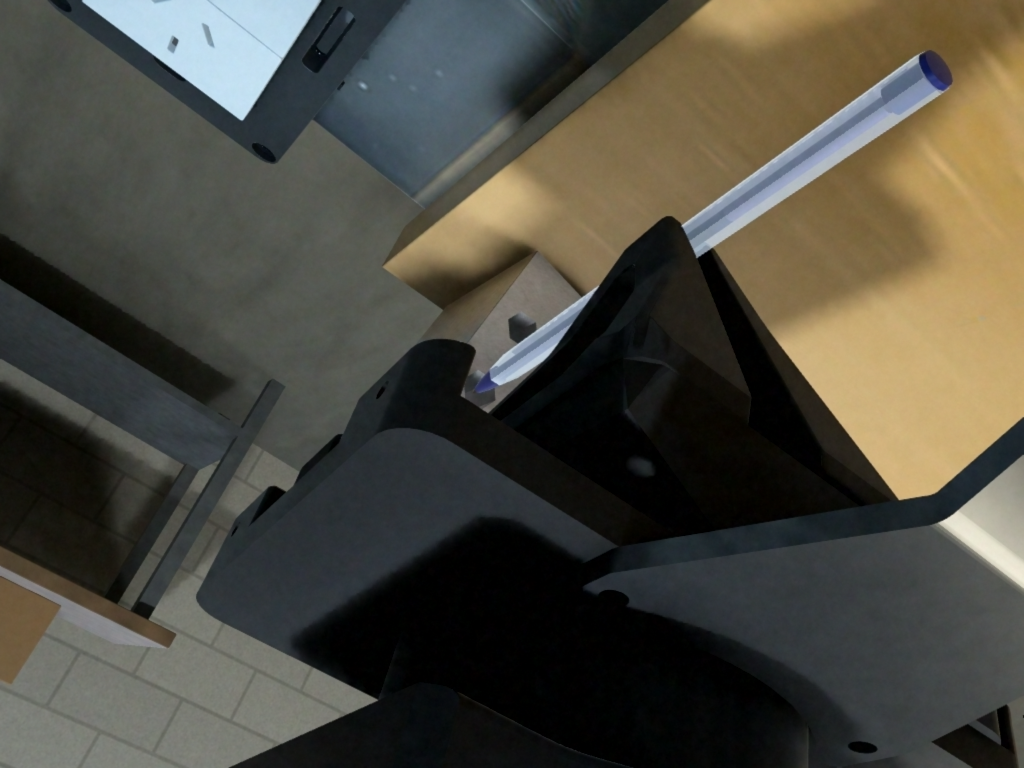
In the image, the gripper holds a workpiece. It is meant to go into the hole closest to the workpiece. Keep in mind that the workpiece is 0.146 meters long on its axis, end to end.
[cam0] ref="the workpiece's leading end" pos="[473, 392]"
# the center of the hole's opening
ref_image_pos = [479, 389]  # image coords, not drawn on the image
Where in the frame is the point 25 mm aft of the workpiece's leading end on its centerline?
[522, 358]
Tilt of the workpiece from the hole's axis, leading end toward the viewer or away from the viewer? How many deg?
3° toward
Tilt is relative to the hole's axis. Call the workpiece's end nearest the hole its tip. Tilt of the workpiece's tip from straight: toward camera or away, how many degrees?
Toward, 3°
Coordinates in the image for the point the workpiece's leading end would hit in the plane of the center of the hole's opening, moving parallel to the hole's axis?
[473, 392]
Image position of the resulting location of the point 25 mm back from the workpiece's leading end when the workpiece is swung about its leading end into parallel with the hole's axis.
[523, 371]
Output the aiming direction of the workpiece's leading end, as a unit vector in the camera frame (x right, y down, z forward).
[-0.53, 0.35, 0.77]
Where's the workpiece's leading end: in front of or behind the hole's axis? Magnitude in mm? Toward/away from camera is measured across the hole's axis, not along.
2.2 mm in front
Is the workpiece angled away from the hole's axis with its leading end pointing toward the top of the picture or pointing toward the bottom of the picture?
Down
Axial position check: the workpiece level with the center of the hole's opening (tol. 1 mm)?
Yes
